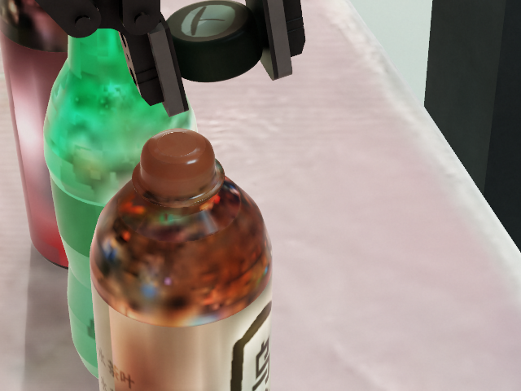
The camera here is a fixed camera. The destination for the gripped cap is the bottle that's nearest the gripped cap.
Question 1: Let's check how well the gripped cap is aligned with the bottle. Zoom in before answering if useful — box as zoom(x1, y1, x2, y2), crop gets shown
zoom(40, 0, 320, 280)
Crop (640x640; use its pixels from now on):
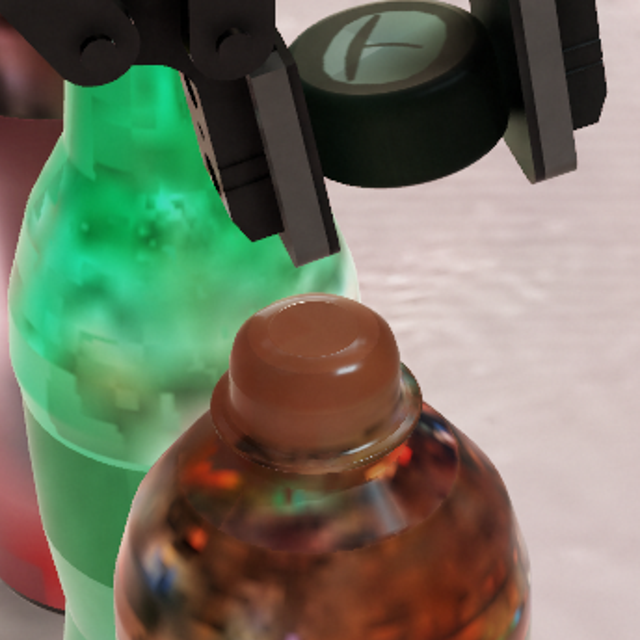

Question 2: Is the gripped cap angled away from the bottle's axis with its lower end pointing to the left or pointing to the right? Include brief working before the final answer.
Lower end at (406, 137)
10 mm back along its center line: (393, 79)
If it were straight, that would be at (404, 79)
The difference has a component of 11.7 px to the left
At about 6.98 px/mm, that's 11.7 / 6.98 = 1.7 mm
Its back end leans asin(1.7 / 10) = 10° that way, so its lower end points to the right
Final answer: Right

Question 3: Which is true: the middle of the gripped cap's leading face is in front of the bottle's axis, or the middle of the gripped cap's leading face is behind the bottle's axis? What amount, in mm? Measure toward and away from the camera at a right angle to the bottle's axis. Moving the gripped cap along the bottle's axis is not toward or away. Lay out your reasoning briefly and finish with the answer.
Lower end at (406, 137), bottle at (313, 328)
Gap along the axis ≈ 36.4 mm
Pushed straight on, it lands at (410, 336)
Its miss has a component of 10.2 px toward the viewer
Scale that way ≈ 4.04 px/mm
Offset = 10.2 / 4.04 = 2.5 mm
Final answer: In front, 2.5 mm

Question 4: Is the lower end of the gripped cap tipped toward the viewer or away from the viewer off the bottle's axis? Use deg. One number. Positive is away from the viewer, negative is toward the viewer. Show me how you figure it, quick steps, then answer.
If it were straight, the gripped cap would be seen about 55° from end-on
It's seen about 58° from end-on
Its back end leans 58 - 55 = 3° away from the viewer, so its lower end points toward the viewer
Final answer: -3

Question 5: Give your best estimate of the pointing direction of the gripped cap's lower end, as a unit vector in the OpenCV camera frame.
[0.17, 0.78, 0.60]

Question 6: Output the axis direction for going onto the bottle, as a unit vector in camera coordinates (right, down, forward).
[0.00, 0.77, 0.64]

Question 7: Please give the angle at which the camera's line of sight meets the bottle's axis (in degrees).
52°
